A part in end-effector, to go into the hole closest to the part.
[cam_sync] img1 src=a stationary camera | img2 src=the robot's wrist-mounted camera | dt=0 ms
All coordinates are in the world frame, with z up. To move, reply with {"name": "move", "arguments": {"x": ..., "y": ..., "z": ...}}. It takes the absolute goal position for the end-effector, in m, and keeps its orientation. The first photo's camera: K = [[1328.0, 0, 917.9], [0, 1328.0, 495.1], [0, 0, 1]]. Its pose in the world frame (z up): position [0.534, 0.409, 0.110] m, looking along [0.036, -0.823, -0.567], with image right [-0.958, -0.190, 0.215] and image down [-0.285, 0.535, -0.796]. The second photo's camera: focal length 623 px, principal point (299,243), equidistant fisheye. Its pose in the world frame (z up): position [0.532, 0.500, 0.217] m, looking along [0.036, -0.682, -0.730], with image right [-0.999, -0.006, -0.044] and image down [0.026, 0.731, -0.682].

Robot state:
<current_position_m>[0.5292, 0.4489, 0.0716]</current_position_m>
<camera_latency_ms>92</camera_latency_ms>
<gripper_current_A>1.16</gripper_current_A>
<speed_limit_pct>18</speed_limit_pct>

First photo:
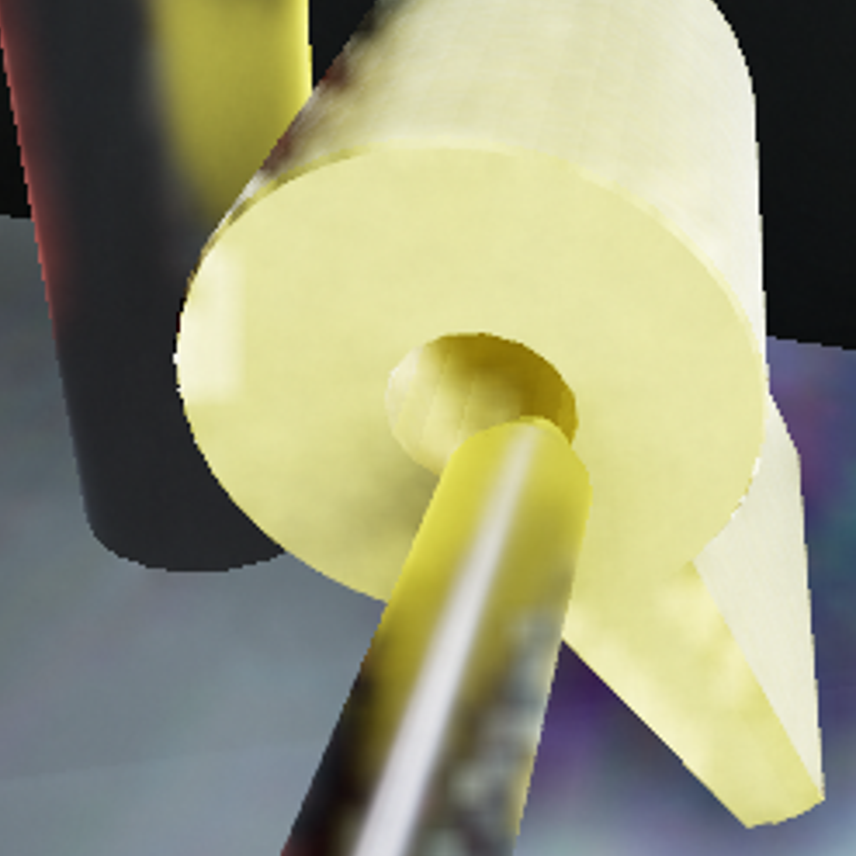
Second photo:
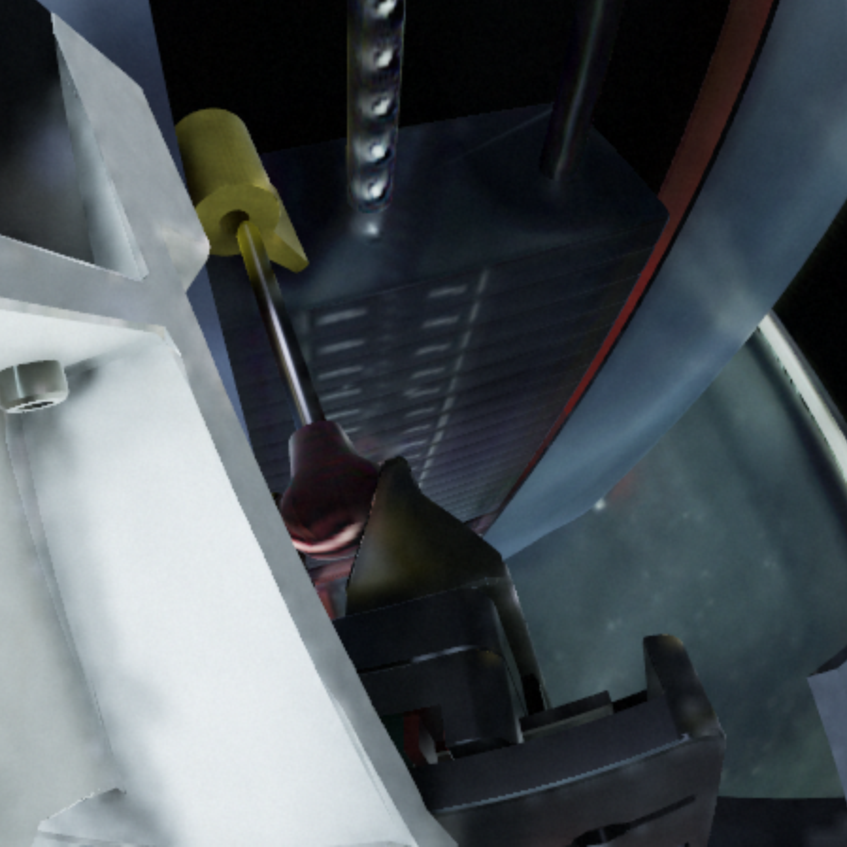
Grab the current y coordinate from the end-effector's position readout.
0.4489
